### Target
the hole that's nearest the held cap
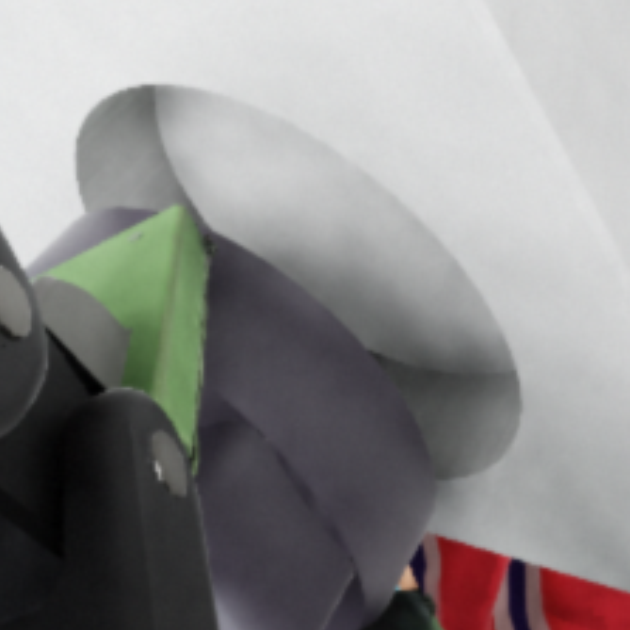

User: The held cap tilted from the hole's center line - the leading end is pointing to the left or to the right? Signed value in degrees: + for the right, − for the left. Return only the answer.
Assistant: 0
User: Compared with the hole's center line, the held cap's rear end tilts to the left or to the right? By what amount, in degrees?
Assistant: 0°
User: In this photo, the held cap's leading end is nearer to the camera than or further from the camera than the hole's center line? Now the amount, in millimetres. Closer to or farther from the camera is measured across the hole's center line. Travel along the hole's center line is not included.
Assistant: Further, 22.0 mm
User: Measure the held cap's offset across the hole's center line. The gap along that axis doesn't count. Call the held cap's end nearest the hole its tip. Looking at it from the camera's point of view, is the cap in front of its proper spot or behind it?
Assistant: behind
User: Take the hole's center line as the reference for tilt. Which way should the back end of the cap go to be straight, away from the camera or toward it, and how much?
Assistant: Away from the camera, 4 degrees.
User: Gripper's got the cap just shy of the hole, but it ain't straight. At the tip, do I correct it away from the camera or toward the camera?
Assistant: Toward
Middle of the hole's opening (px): [267, 292]
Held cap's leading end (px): [226, 381]
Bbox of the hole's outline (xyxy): [75, 83, 522, 480]
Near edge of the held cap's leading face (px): [303, 285]
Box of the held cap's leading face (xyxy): [58, 205, 439, 547]
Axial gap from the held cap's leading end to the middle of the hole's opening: 3.1 mm
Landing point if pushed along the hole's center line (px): [238, 365]
